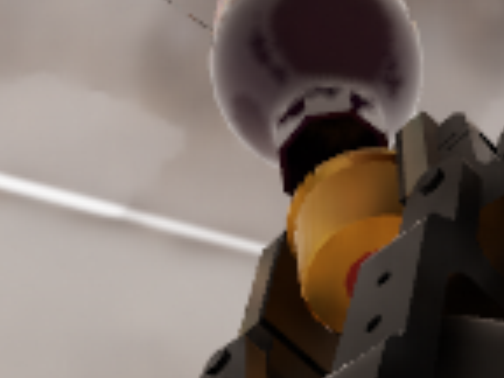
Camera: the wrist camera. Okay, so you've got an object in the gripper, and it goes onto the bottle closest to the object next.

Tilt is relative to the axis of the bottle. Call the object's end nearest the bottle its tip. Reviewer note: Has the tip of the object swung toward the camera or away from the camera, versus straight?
The tip has swung 7° toward the camera.
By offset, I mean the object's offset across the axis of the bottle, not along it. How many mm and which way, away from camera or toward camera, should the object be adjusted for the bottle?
3 mm toward the camera.
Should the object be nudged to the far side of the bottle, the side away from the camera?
No
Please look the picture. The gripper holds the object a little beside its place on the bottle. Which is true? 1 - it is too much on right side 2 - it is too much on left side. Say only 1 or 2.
1
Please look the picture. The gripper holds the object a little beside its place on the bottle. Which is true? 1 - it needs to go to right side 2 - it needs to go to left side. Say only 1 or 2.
2
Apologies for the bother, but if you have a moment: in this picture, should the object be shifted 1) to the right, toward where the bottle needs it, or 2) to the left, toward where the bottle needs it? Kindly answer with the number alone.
2
